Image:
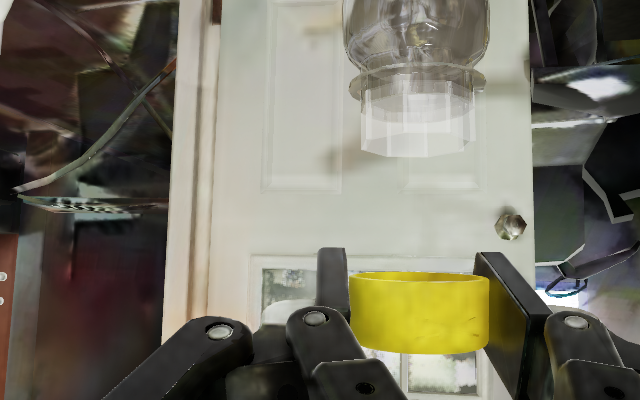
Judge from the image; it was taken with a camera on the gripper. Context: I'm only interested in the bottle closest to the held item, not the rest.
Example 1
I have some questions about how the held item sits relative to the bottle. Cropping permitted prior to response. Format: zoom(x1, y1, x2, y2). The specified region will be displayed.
zoom(240, 90, 550, 400)
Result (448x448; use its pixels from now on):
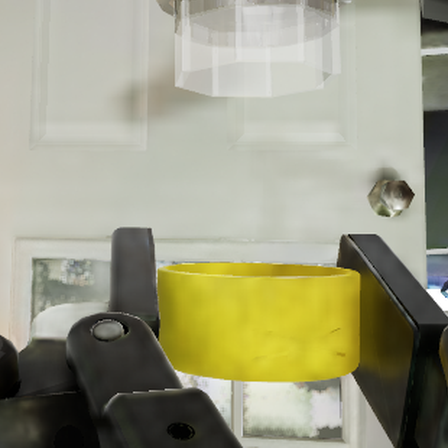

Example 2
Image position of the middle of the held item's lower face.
[256, 269]

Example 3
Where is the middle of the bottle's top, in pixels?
[255, 81]

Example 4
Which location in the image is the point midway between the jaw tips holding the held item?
[241, 273]

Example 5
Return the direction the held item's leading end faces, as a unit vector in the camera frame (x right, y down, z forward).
[0.01, -1.00, 0.05]

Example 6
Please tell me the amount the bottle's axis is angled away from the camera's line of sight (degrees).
76 deg

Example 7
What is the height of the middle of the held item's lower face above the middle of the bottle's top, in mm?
32.8 mm

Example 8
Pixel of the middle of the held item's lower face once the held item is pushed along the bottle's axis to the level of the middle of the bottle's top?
[255, 83]

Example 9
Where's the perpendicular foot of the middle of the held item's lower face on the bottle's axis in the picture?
[256, 268]

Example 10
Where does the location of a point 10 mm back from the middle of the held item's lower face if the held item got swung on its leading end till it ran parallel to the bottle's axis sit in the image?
[257, 328]

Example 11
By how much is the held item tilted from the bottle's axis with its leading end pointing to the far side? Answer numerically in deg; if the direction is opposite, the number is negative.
-6

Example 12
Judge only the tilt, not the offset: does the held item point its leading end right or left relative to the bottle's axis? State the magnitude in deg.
Right, 1 deg

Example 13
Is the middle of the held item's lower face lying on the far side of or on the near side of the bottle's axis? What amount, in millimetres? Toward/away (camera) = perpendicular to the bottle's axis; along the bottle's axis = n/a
Far side, 1.6 mm
